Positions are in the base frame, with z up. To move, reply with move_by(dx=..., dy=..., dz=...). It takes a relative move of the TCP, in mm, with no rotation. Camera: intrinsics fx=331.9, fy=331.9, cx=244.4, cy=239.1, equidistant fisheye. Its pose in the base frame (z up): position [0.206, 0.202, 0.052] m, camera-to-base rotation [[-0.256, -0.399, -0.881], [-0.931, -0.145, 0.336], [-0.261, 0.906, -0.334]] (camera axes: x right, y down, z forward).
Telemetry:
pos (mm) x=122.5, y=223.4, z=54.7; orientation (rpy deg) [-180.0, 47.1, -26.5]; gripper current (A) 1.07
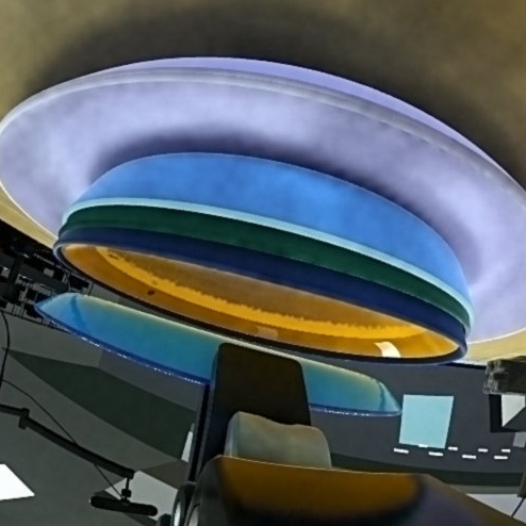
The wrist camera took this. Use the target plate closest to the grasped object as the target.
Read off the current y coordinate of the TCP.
223.4
